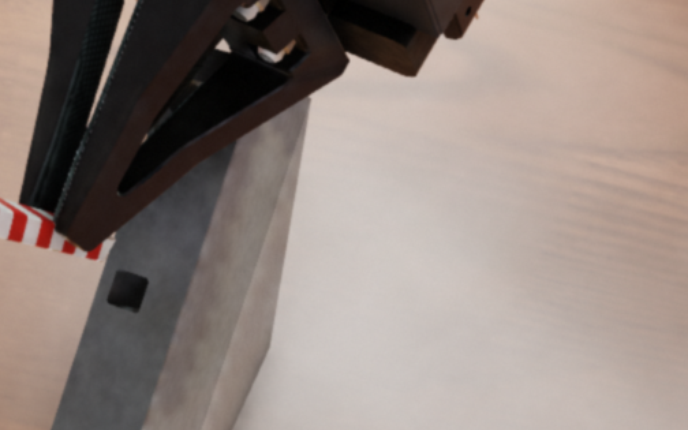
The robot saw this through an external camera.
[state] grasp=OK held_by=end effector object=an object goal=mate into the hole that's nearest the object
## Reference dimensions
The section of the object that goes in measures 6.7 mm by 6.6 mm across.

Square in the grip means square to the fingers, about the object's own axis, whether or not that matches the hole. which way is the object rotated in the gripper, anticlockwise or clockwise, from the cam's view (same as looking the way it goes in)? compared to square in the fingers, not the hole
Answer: clockwise
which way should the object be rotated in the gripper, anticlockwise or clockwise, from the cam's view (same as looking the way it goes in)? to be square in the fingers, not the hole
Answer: anticlockwise
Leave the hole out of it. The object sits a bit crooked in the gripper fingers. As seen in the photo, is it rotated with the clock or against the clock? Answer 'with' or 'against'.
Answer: with
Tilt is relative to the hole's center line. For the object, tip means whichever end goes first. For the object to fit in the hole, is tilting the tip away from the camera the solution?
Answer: Yes
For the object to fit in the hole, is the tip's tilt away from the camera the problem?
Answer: No
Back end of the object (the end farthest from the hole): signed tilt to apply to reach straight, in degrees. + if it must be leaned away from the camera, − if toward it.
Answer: -6°
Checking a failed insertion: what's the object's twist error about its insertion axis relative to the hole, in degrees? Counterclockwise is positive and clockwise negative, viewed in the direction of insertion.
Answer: -16°
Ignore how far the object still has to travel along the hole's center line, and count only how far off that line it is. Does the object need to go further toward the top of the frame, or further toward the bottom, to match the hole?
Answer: Further toward the bottom
